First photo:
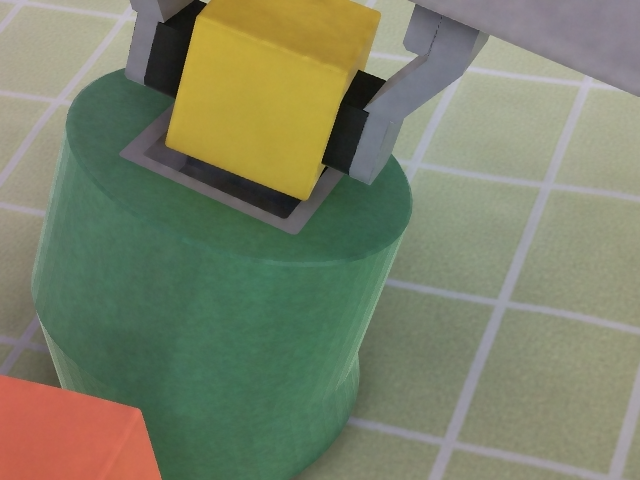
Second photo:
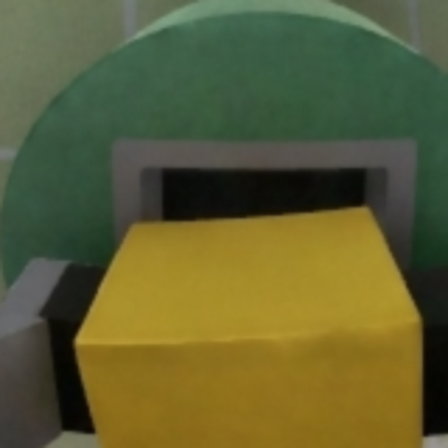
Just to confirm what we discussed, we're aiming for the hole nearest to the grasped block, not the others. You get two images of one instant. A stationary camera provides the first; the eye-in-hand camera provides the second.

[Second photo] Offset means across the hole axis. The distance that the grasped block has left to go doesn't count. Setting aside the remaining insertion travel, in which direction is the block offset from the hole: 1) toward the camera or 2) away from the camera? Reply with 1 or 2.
2
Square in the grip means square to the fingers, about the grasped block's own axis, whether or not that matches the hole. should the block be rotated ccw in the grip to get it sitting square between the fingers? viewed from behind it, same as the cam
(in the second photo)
no
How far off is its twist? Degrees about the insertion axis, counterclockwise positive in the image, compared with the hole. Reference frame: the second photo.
+5
